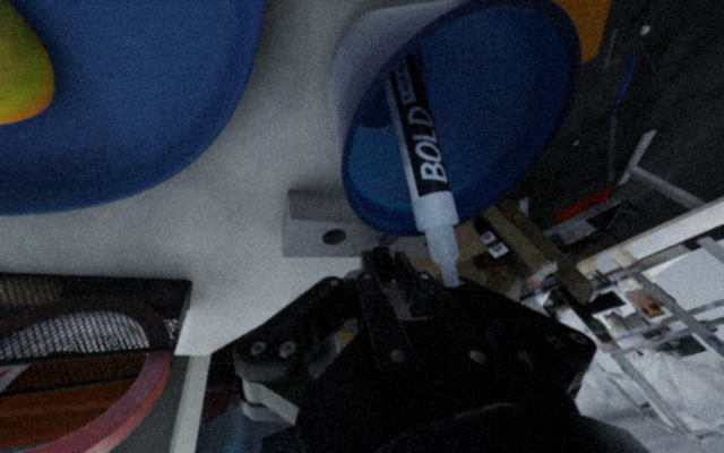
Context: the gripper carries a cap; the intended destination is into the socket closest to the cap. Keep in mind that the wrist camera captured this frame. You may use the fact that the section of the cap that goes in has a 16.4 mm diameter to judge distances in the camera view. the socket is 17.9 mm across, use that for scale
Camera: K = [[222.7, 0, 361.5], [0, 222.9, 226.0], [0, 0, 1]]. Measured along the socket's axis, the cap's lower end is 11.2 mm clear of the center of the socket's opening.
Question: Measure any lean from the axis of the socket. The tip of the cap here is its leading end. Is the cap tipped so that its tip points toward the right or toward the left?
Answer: Its tip points toward the right.
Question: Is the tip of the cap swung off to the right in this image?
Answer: Yes.
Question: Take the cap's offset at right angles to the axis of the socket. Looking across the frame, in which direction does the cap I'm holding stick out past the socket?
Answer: To the left.
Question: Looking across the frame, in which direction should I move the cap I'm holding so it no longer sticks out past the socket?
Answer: To the right.
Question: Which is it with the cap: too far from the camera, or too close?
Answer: Too close to the camera, 6.0 mm.
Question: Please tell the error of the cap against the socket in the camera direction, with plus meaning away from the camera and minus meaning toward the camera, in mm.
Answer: -6.0 mm
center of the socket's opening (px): (388,239)
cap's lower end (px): (380,250)
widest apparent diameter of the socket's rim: 22 px
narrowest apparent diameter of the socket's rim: 12 px
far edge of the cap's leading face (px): (382,255)
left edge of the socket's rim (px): (378,243)
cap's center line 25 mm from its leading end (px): (383,281)
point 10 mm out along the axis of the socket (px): (392,248)
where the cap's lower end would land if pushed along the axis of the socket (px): (376,240)
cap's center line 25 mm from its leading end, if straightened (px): (391,278)
